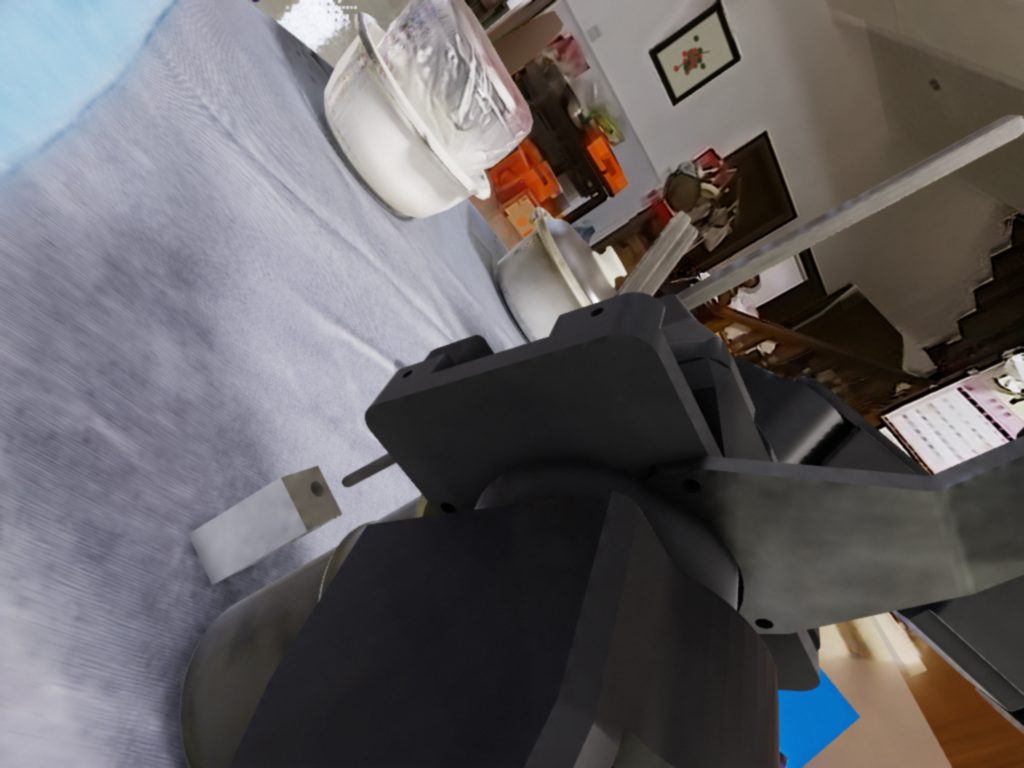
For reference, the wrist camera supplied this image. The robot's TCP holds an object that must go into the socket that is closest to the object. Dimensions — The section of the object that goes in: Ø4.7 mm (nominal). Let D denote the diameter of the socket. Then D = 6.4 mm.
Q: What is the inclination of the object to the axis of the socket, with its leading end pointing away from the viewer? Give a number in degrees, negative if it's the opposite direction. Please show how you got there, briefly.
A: If it were straight, the object would be seen about 54° from end-on
It's seen about 61° from end-on
Its tail end leans 61 - 54 = 7° away from the viewer, so its leading end points toward the viewer
Answer: -7

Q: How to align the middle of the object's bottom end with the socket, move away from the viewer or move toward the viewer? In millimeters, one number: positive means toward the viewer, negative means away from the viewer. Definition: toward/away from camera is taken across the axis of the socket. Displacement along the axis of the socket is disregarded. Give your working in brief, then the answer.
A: Leading end at (344, 483), socket at (317, 489)
Gap along the axis ≈ 7.3 mm
Pushed straight in, it lands at (330, 491)
Its miss has a component of 9.8 px away from the viewer
Scale that way ≈ 1.73 px/mm
Offset = 9.8 / 1.73 = 5.7 mm
Answer: 5.7

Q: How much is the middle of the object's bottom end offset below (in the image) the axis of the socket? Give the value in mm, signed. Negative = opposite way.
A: 3.3
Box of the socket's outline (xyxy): [310, 481, 323, 497]
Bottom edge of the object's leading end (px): (347, 488)
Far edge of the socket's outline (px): (322, 486)
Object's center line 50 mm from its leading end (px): (456, 423)
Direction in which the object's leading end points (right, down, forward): [-0.87, 0.47, 0.18]
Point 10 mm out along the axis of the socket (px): (337, 477)
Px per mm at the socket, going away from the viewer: 1.8
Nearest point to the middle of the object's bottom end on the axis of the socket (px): (331, 480)
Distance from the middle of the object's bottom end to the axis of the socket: 6.6 mm
